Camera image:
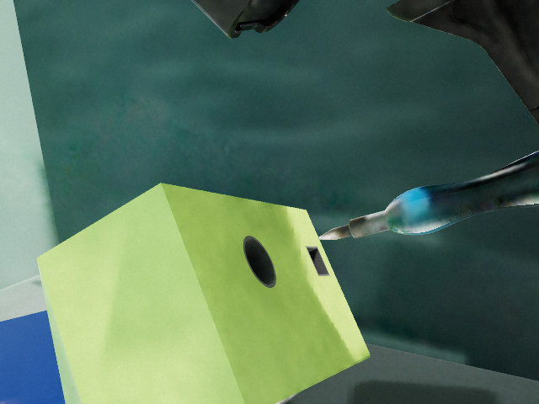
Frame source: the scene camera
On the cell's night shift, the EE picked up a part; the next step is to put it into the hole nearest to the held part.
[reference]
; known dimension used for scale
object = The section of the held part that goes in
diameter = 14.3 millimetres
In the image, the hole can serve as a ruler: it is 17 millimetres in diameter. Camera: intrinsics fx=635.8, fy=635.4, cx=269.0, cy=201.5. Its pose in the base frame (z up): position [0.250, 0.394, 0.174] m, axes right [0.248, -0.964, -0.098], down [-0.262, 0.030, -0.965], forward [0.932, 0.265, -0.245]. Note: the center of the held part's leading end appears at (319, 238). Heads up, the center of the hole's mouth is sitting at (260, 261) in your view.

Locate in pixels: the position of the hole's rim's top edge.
(248, 238)
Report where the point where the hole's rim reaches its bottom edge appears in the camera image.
(271, 284)
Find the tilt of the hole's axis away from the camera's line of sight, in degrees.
66°
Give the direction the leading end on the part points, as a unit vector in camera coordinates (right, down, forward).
[-0.89, 0.26, 0.38]
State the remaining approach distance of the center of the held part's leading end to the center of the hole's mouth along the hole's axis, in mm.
22.3 mm
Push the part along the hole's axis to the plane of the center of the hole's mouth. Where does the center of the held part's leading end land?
(263, 266)
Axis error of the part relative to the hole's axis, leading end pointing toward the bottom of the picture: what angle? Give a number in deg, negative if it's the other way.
-12
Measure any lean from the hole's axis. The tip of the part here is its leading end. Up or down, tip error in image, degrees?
Up 12°
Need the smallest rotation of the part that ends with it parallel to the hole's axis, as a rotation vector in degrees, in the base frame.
[-11, 2, 3]
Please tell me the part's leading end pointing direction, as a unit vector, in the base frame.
[0.07, 0.96, -0.26]
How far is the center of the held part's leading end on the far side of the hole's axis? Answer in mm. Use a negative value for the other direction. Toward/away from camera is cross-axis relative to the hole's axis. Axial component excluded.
0.3
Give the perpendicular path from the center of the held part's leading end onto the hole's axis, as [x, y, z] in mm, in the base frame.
[0.1, 0.9, 1.8]
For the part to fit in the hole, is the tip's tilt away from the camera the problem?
Yes
